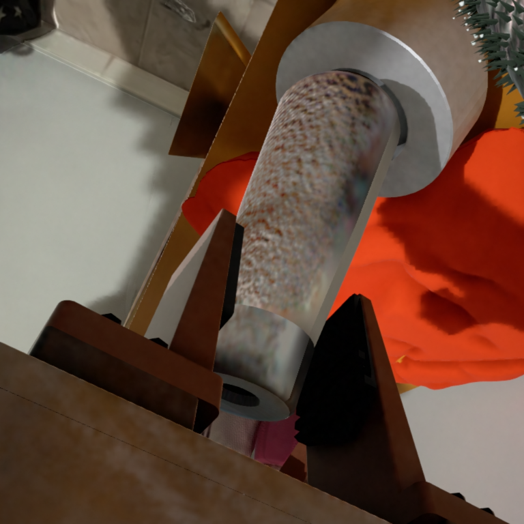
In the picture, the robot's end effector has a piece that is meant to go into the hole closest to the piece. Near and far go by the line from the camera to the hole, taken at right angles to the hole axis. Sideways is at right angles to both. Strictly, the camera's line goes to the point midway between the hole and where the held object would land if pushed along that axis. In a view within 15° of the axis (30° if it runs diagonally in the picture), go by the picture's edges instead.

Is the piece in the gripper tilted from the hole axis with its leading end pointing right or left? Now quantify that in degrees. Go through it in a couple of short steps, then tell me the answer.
Leading end at (343, 108)
50 mm back along its center line: (305, 212)
If it were straight, that would be at (262, 195)
The difference has a component of 42.8 px right
At about 3.28 px/mm, that's 42.8 / 3.28 = 13.0 mm
Its back end leans asin(13.0 / 50) = 15° that way, so its leading end points left
Answer: Left, 15 degrees
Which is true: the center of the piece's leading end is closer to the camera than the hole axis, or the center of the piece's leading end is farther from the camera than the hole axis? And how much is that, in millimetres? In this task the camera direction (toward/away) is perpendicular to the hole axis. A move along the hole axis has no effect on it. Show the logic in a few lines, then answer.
Leading end at (343, 108), hole at (356, 119)
Gap along the axis ≈ 32.1 mm
Pushed straight in, it lands at (385, 63)
Its miss has a component of 60.7 px closer to the camera
Scale that way ≈ 1.97 px/mm
Offset = 60.7 / 1.97 = 30.8 mm
Answer: Closer, 30.8 mm
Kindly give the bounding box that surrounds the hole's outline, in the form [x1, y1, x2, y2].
[309, 68, 407, 165]
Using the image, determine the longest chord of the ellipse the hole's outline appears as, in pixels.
110 px
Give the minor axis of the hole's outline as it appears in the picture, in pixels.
84 px
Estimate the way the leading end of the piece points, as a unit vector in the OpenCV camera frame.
[0.32, -0.78, 0.54]
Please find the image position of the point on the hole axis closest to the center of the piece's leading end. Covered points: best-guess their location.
(317, 162)
